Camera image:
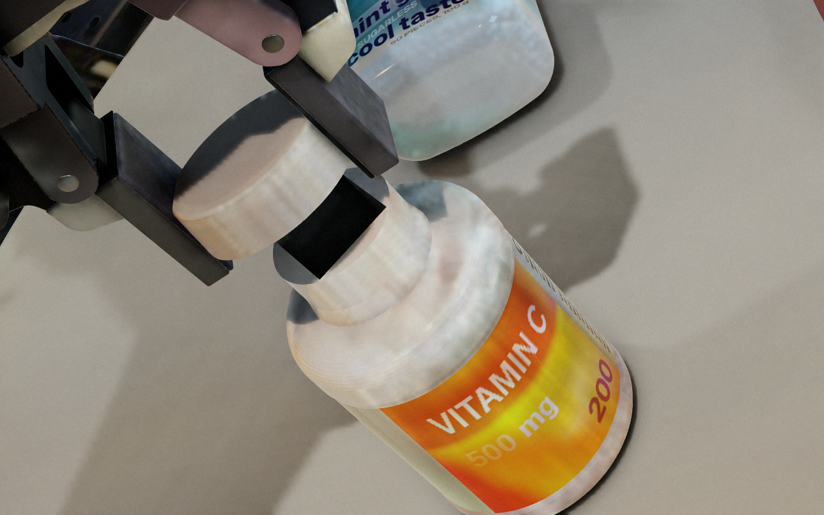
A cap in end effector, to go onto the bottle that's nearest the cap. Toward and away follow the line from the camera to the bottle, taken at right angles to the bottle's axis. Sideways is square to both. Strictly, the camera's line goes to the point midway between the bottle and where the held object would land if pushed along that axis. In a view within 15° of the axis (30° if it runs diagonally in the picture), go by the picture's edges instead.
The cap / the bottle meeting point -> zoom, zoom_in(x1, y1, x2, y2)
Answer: zoom_in(170, 0, 510, 340)
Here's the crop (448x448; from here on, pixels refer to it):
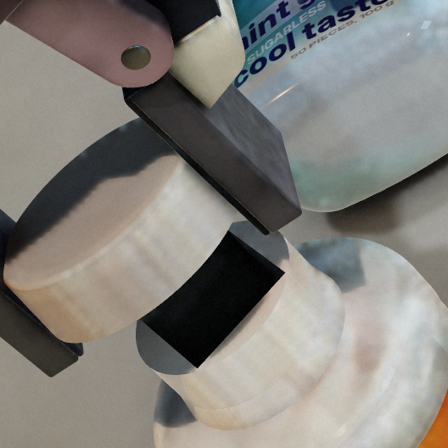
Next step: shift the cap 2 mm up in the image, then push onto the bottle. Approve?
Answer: Not yet. Tilt the cap's back end 3° down in the image and 11° towards the camera, pivoting on its leading end. Then make that move, and guide it straight on.
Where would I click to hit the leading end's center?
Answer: [144, 251]
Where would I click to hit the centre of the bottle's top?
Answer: [211, 296]
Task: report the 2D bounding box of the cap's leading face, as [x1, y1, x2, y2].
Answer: [49, 164, 242, 343]
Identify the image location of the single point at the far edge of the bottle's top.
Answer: [172, 258]
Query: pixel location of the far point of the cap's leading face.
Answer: [111, 220]
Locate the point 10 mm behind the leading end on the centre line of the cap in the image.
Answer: [105, 208]
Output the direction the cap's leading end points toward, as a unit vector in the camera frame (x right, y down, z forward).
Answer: [0.58, 0.67, 0.46]
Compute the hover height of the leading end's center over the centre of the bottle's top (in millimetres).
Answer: 15 mm
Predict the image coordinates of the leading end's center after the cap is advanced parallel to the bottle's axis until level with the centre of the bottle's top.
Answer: [199, 305]
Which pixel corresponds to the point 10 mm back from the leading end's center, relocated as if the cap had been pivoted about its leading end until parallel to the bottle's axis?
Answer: [106, 214]
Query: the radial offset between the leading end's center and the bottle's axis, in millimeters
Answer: 2 mm
